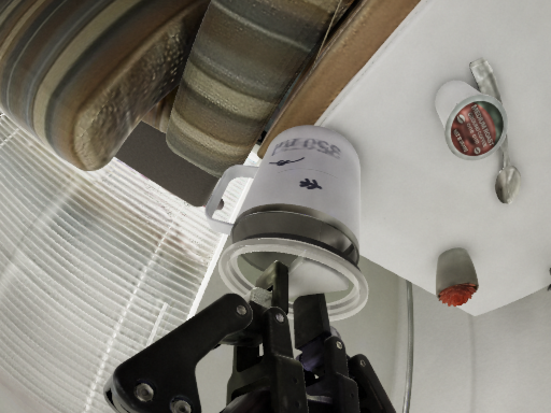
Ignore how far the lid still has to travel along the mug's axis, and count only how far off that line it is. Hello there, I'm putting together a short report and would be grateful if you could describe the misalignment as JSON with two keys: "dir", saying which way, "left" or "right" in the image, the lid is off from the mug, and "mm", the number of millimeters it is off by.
{"dir": "right", "mm": 4}
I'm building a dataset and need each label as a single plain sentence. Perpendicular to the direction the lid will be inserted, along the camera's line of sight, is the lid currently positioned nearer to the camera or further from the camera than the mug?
It is positioned nearer to the camera.
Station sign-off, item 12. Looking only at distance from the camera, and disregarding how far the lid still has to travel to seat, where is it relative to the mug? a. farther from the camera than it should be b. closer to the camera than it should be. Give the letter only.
b
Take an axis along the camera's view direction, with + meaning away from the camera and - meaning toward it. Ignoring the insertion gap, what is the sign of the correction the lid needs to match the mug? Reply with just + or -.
+
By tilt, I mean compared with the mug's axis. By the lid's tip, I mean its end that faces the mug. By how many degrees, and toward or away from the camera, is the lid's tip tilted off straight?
4.9 degrees, away from the camera.
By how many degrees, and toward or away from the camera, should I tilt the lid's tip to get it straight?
4.9 degrees, toward the camera.
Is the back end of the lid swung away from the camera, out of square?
No
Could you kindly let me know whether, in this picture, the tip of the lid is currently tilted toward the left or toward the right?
The tip is tilted toward the right.
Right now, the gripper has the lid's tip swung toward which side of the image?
Right
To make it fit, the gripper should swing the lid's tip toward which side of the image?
Left
